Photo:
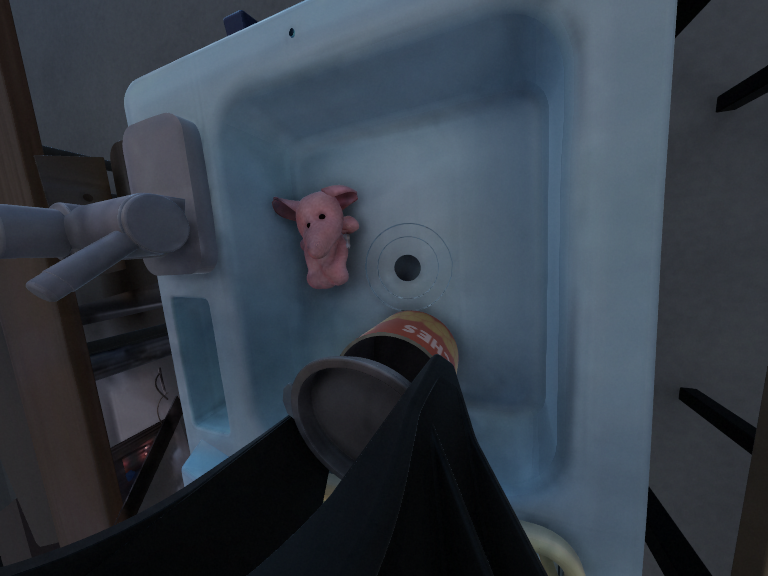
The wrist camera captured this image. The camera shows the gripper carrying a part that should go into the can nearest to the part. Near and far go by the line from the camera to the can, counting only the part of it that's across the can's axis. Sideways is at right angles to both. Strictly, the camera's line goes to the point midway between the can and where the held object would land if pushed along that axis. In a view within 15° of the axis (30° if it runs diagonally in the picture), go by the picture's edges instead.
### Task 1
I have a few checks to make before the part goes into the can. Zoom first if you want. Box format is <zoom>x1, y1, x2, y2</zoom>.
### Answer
<zoom>230, 276, 530, 576</zoom>
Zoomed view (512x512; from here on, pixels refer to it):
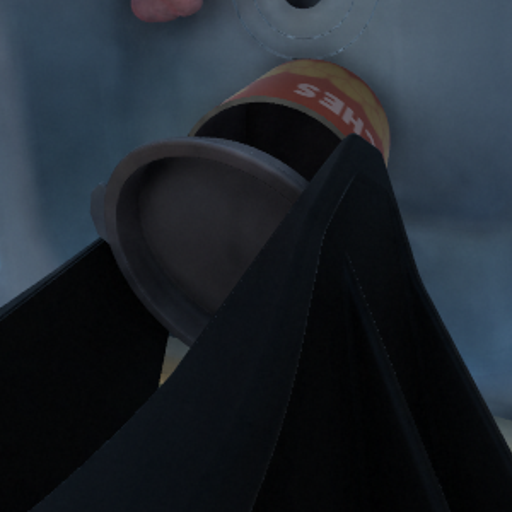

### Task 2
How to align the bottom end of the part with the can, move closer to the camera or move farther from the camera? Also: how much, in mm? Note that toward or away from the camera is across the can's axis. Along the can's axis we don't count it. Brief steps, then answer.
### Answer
Leading end at [237, 242], can at [270, 199]
Gap along the axis ≈ 25.8 mm
Pushed straight in, it lands at [272, 189]
Its miss has a component of 8.8 px closer to the camera
Scale that way ≈ 2.95 px/mm
Offset = 8.8 / 2.95 = 3.0 mm
=> 3.0 mm farther

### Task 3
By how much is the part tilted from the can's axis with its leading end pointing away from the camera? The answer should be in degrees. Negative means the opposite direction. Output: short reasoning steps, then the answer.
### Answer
If it were straight, the part would be seen about 41° from end-on
It's seen about 52° from end-on
Its rear end leans 52 - 41 = 11° farther from the camera, so its leading end points closer to the camera
=> -11

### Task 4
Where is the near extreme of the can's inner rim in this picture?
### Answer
[319, 121]

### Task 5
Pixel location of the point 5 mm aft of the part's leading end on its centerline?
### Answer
[228, 258]

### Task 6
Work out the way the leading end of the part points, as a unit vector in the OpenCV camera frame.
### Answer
[0.40, -0.32, 0.86]

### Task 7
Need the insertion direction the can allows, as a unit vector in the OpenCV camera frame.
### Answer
[0.33, -0.14, 0.93]

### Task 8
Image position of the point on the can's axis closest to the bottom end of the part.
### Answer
[235, 253]

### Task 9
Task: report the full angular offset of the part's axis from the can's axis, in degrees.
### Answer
11
